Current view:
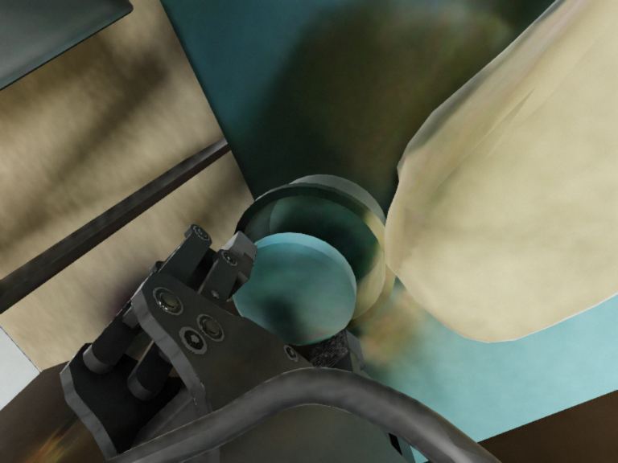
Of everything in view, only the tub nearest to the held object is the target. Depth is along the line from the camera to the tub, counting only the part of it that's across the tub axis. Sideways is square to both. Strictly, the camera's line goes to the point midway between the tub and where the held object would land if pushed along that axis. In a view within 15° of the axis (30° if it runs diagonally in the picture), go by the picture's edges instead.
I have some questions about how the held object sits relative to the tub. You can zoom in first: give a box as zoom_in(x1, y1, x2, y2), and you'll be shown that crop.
zoom_in(210, 90, 480, 360)
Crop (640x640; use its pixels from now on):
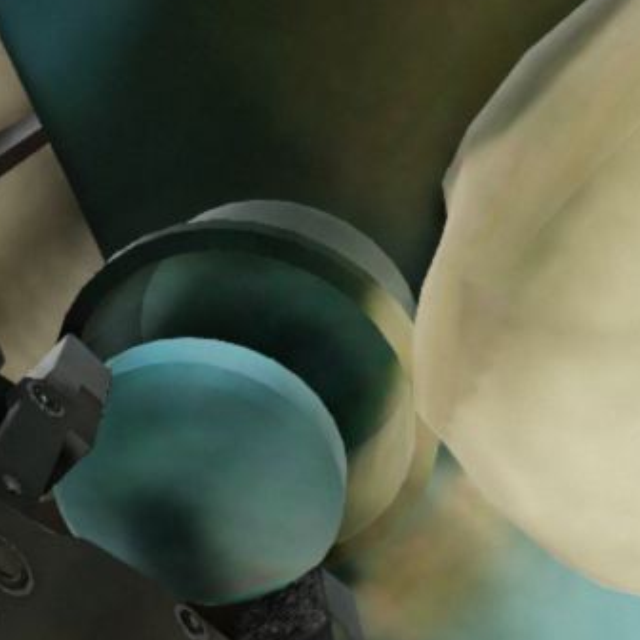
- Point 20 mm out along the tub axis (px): (206, 475)
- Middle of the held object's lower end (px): (205, 456)
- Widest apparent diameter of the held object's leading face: 278 px
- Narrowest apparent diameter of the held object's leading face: 224 px

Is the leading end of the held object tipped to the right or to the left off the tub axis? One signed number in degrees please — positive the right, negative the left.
-6
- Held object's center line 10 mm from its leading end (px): (193, 495)

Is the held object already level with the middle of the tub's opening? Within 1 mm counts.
No
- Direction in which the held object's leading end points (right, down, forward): [0.16, -0.48, 0.86]
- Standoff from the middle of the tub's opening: 28 mm
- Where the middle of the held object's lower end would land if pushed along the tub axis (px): (250, 368)

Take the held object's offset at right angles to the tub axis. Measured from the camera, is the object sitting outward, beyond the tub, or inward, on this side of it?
Inward

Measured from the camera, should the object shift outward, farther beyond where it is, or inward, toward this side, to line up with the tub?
Outward
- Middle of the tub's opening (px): (237, 413)
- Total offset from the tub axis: 10 mm
